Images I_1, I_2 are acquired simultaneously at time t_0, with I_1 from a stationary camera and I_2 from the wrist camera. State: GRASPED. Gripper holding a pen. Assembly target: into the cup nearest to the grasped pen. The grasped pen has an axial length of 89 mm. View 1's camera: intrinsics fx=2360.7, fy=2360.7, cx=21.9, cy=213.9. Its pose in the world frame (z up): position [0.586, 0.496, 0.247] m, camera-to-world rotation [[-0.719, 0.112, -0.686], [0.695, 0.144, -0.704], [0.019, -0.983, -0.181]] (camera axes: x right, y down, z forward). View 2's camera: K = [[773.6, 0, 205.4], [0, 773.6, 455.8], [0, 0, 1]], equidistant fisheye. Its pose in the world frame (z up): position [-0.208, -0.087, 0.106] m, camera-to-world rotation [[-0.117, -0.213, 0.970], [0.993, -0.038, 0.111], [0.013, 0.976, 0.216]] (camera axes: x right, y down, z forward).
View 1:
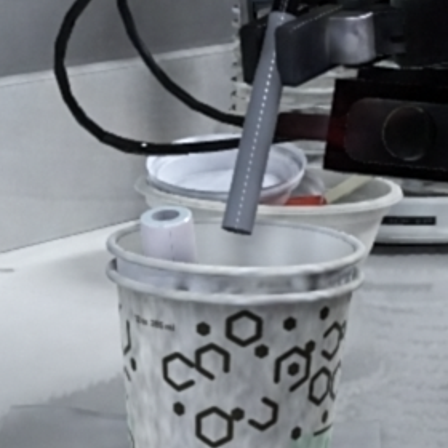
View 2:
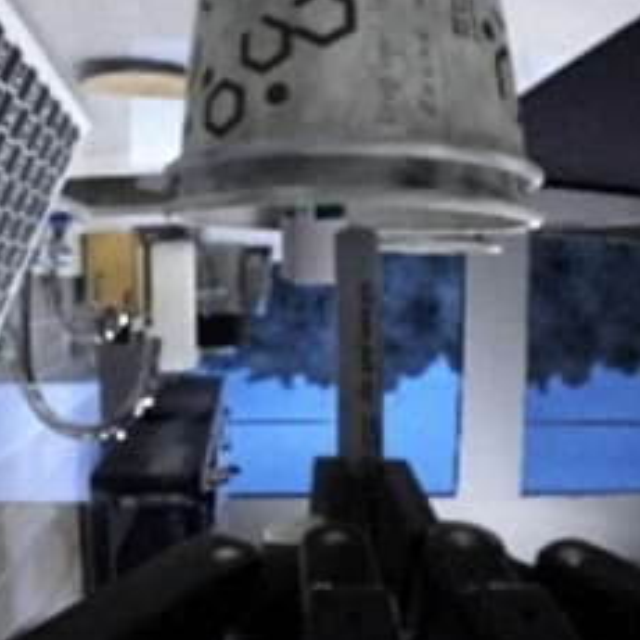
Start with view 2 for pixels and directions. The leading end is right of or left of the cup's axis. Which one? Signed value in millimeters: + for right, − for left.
1
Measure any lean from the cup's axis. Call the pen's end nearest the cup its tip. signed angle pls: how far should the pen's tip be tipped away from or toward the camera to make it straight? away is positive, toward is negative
-22.8°
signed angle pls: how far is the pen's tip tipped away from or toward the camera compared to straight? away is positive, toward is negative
+22.8°
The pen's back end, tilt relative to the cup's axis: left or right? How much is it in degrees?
right, 1.5°
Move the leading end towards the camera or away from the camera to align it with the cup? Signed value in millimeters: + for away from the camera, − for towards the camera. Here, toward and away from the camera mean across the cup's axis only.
0
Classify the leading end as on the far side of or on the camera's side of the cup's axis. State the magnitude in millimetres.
0 mm
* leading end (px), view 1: [236, 230]
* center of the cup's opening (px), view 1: [234, 242]
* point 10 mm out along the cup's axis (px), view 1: [235, 214]
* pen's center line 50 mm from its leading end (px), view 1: [266, 93]
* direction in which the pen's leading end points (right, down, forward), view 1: [-0.22, 0.96, -0.16]
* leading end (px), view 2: [356, 237]
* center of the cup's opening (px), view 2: [353, 219]
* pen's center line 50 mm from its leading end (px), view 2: [359, 443]
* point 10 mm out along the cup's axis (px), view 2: [353, 261]
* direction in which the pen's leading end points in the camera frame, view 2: [0.04, -0.98, 0.18]
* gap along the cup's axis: 4 mm
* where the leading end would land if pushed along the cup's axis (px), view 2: [355, 219]
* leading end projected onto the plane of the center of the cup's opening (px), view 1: [236, 242]
